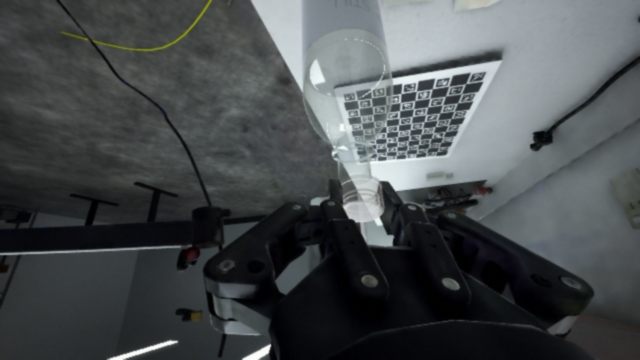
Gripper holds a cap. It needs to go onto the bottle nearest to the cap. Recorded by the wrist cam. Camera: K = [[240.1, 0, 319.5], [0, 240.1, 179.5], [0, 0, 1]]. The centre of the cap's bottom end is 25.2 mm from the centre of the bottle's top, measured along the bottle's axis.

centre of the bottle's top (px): (352, 155)
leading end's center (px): (358, 187)
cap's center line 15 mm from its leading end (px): (360, 206)
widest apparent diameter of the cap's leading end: 45 px
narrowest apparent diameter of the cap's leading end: 25 px
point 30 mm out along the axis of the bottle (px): (356, 194)
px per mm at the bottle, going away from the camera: 0.6
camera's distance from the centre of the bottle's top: 17.9 cm
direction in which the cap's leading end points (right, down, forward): [0.03, -0.80, 0.60]
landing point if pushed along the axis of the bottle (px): (355, 155)

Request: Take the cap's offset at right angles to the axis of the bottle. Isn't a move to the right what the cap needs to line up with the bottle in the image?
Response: No

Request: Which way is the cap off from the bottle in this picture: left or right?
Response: right

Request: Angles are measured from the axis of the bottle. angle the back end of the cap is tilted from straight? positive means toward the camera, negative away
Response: +17°

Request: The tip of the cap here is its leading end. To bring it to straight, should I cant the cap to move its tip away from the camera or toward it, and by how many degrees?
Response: Tip toward the camera, 17°
